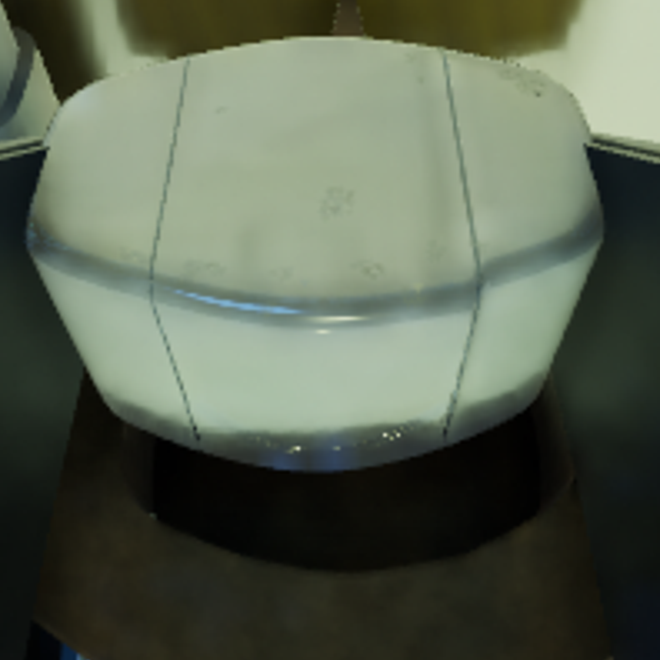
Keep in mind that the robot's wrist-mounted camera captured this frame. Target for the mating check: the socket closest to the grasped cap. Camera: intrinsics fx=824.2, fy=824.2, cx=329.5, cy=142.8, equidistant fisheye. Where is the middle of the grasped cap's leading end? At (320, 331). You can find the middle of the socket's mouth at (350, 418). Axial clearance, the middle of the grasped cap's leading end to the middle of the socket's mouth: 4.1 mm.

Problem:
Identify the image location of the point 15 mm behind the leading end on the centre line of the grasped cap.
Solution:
(315, 242)
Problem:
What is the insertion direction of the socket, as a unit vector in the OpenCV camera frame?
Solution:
[0.00, 0.61, 0.79]
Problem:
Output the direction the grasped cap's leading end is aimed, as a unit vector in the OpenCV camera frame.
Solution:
[0.01, 0.70, 0.72]
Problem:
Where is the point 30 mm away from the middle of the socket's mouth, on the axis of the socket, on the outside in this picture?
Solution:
(359, 279)
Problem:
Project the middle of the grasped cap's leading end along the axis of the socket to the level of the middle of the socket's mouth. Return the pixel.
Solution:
(320, 347)
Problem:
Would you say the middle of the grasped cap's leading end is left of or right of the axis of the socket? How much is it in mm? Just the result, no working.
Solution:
3.2 mm left
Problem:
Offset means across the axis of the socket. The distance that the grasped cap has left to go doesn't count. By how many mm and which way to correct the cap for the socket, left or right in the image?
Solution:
3.2 mm right
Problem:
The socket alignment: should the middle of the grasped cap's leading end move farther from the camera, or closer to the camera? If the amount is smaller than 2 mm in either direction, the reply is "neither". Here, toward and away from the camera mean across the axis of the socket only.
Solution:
Closer
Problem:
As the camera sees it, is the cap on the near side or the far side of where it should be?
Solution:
the far side
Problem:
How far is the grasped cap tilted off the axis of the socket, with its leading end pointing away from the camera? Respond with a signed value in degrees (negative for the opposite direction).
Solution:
-6
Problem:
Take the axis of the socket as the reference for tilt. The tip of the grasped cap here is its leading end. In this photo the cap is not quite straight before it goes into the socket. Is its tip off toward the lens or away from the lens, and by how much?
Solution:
Toward the lens, 6°
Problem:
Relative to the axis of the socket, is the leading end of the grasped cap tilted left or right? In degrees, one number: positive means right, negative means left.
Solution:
1
